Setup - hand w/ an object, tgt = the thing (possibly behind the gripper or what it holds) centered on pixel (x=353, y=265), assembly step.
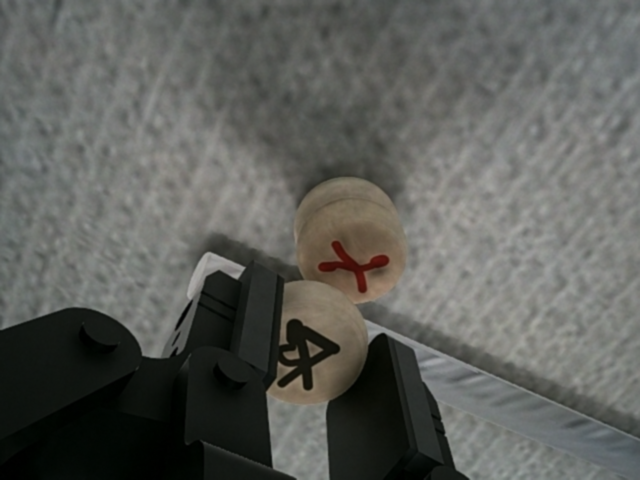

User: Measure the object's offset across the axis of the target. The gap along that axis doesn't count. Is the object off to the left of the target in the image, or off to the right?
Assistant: It's off to the left.

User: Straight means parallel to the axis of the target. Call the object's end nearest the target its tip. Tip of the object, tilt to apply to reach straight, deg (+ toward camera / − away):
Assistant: 11°

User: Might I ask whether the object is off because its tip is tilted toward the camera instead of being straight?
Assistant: No

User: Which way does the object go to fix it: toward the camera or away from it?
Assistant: Toward the camera, 3.8 mm.

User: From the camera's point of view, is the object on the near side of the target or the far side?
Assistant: The far side.

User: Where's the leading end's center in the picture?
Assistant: (304, 328)

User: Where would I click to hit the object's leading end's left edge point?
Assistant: (247, 332)

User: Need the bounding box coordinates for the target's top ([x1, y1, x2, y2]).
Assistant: [300, 222, 406, 306]

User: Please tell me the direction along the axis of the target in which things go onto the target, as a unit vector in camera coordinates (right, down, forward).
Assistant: [-0.03, -0.57, 0.82]

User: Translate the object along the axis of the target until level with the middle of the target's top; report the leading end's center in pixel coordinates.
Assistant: (303, 282)

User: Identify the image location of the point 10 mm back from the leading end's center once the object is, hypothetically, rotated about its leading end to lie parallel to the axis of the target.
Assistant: (305, 362)

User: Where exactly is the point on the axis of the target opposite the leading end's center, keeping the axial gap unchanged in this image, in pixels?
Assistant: (358, 310)

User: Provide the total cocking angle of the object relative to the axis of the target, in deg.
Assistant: 11
